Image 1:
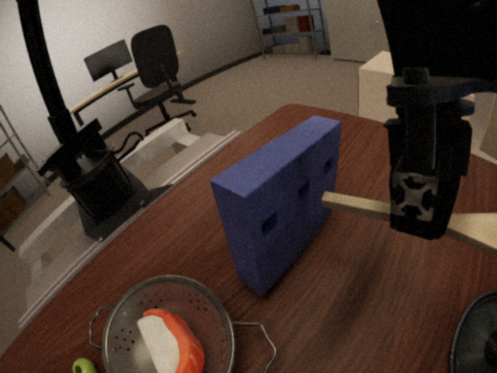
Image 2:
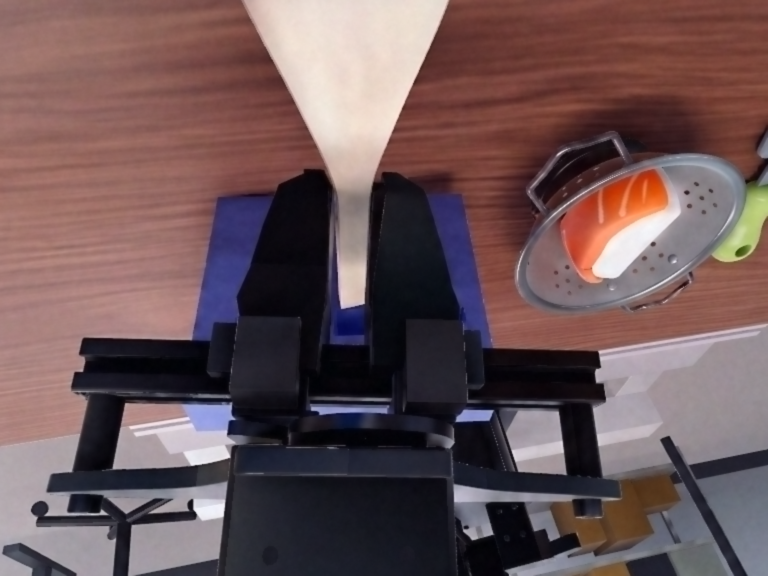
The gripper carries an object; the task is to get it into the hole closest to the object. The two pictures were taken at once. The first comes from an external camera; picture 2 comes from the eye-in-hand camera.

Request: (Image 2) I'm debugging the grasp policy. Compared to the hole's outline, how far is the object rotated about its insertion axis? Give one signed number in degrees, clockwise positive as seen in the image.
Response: -8°

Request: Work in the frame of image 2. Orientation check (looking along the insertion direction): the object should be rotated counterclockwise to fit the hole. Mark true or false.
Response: False

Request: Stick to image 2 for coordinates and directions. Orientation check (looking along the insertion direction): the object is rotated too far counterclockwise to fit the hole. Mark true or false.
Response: True

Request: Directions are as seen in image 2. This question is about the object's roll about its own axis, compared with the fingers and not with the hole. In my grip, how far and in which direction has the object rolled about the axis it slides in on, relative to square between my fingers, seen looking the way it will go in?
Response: 11° counterclockwise

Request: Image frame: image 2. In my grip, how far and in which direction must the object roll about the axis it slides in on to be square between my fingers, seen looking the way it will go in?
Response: 11° clockwise

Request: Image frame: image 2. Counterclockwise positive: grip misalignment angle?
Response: +11°

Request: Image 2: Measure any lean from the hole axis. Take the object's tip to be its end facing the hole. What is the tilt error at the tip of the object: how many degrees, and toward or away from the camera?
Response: 14° away from the camera

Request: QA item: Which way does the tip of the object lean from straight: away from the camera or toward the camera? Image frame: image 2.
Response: The tip leans 14° away from the camera.

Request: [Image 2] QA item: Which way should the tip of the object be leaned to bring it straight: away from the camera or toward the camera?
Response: The tip should be leaned 14° toward the camera.
